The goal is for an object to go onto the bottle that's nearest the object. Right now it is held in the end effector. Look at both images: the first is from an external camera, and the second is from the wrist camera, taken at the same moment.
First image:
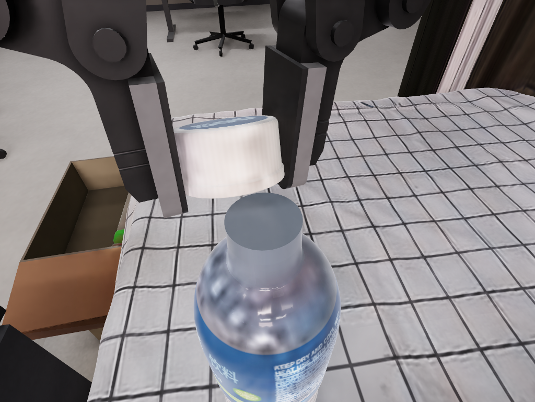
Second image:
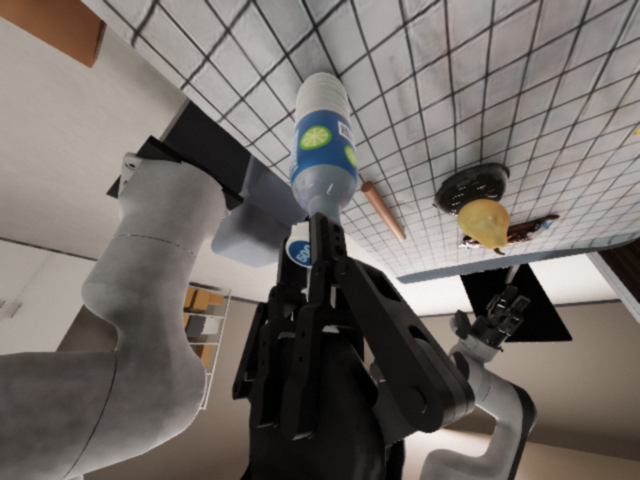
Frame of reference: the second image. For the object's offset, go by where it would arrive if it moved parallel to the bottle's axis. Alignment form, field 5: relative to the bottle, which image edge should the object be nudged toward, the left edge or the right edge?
Right edge
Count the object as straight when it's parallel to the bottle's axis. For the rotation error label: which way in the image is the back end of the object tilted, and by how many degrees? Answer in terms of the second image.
Left, 14°
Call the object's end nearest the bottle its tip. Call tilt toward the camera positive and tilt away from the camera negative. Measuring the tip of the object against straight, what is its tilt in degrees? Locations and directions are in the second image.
-18°
